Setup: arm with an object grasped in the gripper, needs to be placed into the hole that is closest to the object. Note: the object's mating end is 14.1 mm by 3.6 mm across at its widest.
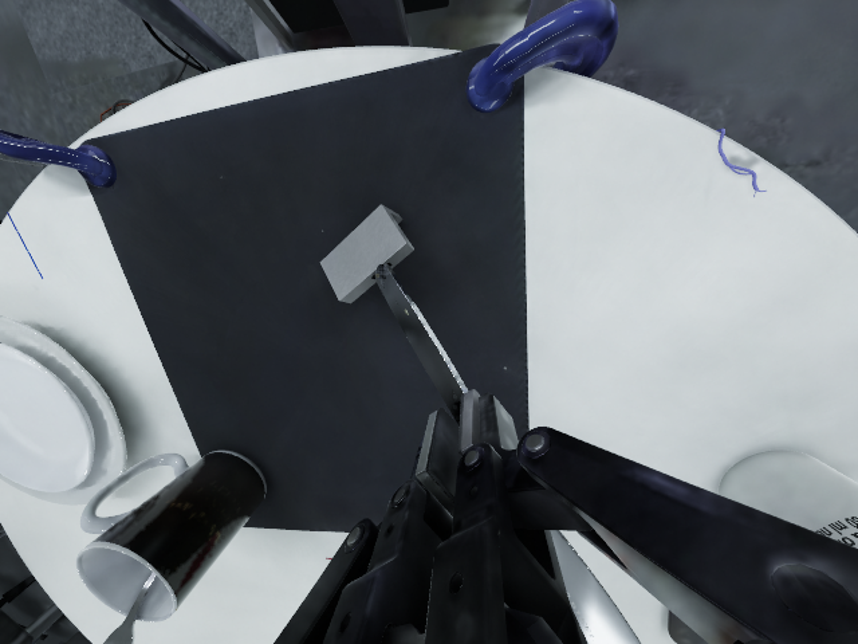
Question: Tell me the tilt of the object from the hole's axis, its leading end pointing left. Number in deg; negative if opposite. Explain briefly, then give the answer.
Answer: Leading end at (379, 267)
50 mm back along its center line: (421, 337)
If it were straight, that would be at (420, 338)
The difference has a component of 1.2 px right
At about 1.91 px/mm, that's 1.2 / 1.91 = 0.6 mm
Its tail end leans asin(0.6 / 50) = 1° that way, so its leading end points left
Answer: 1
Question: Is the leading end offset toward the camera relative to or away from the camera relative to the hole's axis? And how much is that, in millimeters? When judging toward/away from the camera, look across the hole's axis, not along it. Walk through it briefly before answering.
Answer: Leading end at (379, 267), hole at (381, 271)
Gap along the axis ≈ 1.4 mm
Pushed straight in, it lands at (378, 265)
Its miss has a component of 6.3 px toward the camera
Scale that way ≈ 0.95 px/mm
Offset = 6.3 / 0.95 = 6.6 mm
Answer: Toward, 6.6 mm
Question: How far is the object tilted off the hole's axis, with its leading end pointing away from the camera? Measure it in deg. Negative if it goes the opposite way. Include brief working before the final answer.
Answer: If it were straight, the object would be seen about 56° from end-on
It's seen about 55° from end-on
Its tail end leans 56 - 55 = 1° toward the camera, so its leading end points away from the camera
Answer: 1
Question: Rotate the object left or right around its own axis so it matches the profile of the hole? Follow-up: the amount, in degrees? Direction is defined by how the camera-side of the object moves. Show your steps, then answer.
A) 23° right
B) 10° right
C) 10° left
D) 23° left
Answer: Across its leading end, its midline runs from (375, 273) to (382, 262)
Matched to the hole, that would run from (373, 272) to (384, 262)
So it's rolled about 23° left
Answer: A
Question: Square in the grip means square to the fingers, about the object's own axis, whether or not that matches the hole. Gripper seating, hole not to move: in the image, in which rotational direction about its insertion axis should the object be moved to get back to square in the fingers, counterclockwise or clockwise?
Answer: Clockwise
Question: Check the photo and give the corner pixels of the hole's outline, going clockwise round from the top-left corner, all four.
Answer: (370, 277), (388, 262), (392, 264), (374, 279)
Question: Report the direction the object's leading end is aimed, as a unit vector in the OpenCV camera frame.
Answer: [-0.51, -0.80, 0.33]
